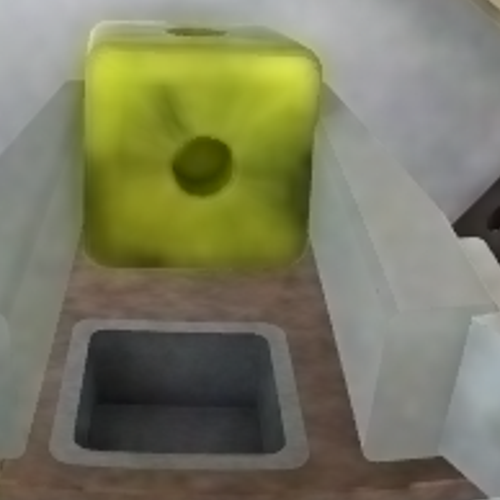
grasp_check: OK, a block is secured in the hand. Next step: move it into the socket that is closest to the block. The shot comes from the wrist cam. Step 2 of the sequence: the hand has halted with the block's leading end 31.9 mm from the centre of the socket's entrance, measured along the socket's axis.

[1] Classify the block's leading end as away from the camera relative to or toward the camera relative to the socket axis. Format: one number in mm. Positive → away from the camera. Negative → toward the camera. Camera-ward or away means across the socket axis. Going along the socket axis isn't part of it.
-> 3
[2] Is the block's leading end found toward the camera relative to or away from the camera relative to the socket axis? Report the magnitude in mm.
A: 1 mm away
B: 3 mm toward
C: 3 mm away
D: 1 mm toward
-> C
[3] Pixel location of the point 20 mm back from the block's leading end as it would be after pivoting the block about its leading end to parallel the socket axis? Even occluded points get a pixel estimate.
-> x=191, y=125
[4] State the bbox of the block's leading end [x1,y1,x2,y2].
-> [86, 199, 305, 274]
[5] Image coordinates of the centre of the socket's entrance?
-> x=179, y=387
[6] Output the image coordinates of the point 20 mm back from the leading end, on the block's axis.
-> x=191, y=121
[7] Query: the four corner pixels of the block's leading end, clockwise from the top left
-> x=89, y=199, x=263, y=201, x=305, y=273, x=86, y=274
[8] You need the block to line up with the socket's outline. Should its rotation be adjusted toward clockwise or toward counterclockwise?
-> It should be adjusted toward clockwise.
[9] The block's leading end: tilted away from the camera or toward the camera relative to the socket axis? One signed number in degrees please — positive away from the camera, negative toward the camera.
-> -6
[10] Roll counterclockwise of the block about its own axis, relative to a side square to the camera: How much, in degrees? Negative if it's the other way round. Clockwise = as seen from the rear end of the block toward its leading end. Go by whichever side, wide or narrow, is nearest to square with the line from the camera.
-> 7
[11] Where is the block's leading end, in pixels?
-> x=186, y=233
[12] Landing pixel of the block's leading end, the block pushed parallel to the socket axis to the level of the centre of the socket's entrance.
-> x=178, y=377
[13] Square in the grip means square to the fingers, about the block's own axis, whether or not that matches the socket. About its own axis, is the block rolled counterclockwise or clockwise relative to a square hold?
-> Counterclockwise
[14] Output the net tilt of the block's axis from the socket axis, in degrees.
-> 6°
